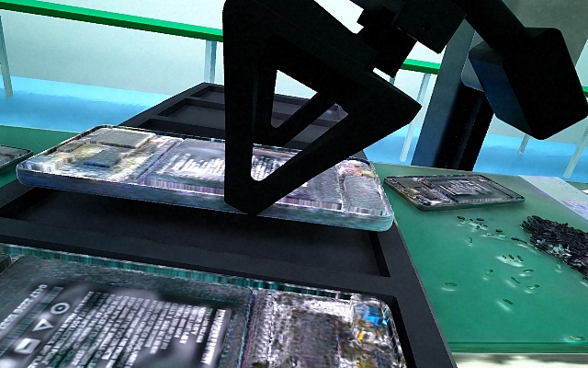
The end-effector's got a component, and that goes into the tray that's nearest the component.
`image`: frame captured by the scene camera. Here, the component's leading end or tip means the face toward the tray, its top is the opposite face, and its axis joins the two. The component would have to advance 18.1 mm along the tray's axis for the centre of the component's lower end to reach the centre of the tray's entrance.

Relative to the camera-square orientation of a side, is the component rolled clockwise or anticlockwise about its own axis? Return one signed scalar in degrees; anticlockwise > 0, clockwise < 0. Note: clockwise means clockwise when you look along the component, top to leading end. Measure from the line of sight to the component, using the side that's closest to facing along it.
-11

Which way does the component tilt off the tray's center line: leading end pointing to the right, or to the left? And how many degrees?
right, 1°

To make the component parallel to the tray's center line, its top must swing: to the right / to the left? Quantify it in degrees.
right, 1°

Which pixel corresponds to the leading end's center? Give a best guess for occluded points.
[222, 176]

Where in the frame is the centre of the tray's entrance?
[213, 204]

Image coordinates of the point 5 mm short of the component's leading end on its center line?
[222, 167]

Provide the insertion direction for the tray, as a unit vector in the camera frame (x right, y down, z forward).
[-0.15, 0.90, 0.41]

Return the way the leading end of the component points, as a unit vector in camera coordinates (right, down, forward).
[-0.13, 0.90, 0.41]

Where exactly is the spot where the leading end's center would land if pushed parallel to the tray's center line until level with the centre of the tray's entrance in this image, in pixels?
[220, 206]
